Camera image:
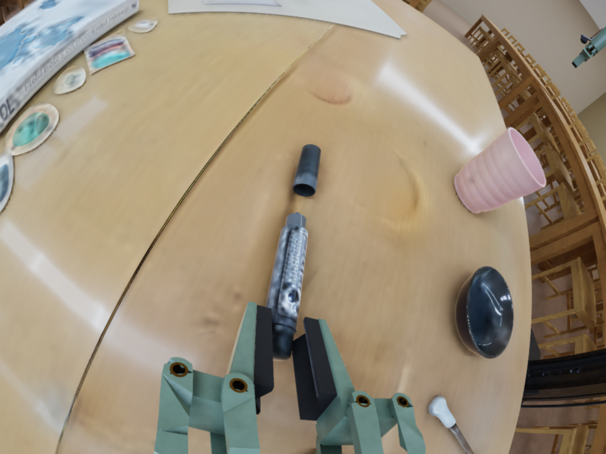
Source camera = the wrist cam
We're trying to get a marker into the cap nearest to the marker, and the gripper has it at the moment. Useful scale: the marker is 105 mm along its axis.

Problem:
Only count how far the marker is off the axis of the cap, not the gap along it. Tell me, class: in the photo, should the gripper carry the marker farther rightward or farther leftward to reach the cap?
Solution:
It should carry it farther rightward.
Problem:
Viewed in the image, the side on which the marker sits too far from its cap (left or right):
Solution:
Left
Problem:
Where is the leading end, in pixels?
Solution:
x=297, y=212
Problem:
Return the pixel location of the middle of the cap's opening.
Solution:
x=304, y=190
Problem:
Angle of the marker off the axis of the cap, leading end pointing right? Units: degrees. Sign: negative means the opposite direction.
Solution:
-1.1
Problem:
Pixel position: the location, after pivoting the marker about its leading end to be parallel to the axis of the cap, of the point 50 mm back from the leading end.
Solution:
x=285, y=278
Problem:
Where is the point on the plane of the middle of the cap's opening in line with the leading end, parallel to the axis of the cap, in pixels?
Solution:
x=302, y=188
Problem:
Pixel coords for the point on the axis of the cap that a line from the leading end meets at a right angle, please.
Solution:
x=299, y=214
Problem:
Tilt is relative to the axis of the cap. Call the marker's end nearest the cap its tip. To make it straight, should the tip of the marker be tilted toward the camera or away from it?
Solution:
The tip should be tilted 14.6° toward the camera.
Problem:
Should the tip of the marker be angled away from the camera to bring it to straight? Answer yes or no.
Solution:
no
